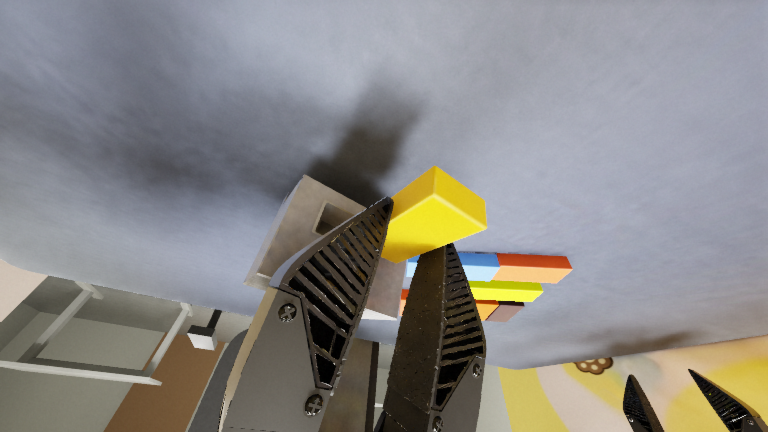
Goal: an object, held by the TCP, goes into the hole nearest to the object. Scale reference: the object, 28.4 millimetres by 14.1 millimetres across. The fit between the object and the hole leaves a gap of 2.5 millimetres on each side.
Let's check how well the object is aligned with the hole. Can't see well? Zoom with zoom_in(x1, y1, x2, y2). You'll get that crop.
zoom_in(220, 100, 490, 370)
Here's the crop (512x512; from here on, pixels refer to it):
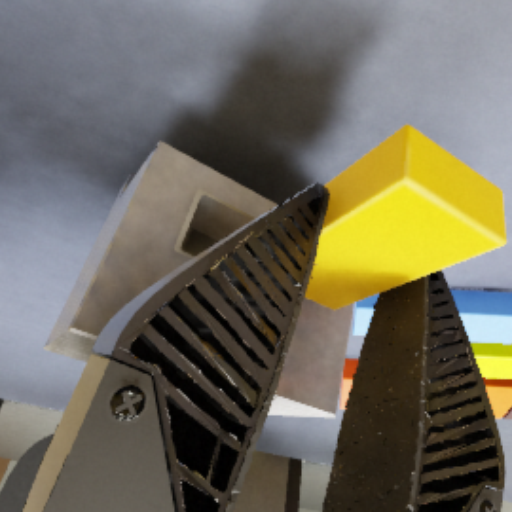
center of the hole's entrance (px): (241, 244)
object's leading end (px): (298, 271)
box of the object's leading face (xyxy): [250, 230, 341, 311]
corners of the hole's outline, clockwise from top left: (202, 193), (293, 240), (279, 294), (179, 249)
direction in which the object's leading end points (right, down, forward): [-0.56, 0.38, 0.74]
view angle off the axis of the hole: 31.1°
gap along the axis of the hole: 13 mm
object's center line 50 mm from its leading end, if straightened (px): (434, 216)
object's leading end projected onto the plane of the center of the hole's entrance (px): (275, 280)
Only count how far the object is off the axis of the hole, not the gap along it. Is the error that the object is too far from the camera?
Yes
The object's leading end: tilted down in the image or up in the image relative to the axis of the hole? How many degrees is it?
down, 3.8°
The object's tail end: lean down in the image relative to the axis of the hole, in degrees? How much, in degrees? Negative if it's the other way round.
-3.8
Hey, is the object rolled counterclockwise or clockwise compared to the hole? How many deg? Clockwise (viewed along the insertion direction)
clockwise, 0.1°
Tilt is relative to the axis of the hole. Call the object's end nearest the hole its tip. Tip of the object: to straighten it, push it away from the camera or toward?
Away
